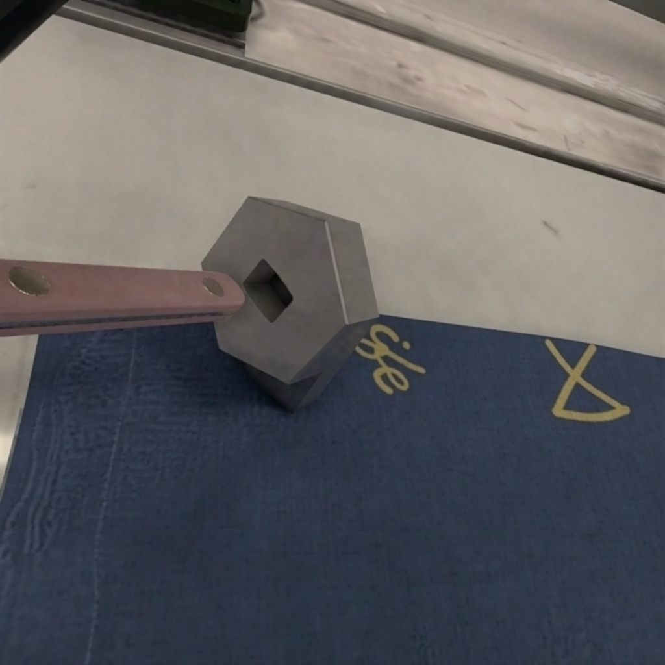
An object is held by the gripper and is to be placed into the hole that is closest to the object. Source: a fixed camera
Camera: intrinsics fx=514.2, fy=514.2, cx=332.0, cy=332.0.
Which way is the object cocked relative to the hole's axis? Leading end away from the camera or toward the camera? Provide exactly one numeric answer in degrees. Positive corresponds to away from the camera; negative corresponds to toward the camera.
5
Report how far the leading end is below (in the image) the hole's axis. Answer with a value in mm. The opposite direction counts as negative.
0
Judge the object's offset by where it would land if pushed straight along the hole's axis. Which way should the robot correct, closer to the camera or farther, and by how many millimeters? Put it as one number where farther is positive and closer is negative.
-1 mm
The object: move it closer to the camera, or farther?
Closer
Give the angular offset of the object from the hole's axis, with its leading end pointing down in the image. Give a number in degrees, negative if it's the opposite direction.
4
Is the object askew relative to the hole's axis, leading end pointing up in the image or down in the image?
Down
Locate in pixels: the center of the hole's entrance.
(267, 291)
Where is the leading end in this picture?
(232, 296)
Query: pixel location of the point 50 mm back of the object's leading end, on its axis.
(64, 297)
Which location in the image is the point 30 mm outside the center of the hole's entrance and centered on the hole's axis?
(190, 299)
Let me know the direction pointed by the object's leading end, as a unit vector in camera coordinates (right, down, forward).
[0.45, -0.07, 0.89]
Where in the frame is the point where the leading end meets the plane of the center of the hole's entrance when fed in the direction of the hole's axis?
(265, 292)
